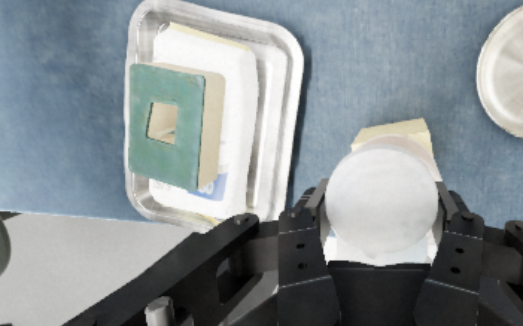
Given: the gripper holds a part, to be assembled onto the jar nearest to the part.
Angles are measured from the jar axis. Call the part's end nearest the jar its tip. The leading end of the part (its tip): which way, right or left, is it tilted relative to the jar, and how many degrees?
Left, 3°
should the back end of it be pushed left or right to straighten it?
left
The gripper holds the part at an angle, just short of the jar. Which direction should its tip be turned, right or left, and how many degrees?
Right, 3 degrees
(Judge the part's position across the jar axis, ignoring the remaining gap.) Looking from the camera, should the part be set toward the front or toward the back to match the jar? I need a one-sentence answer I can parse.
It should be set toward the back.
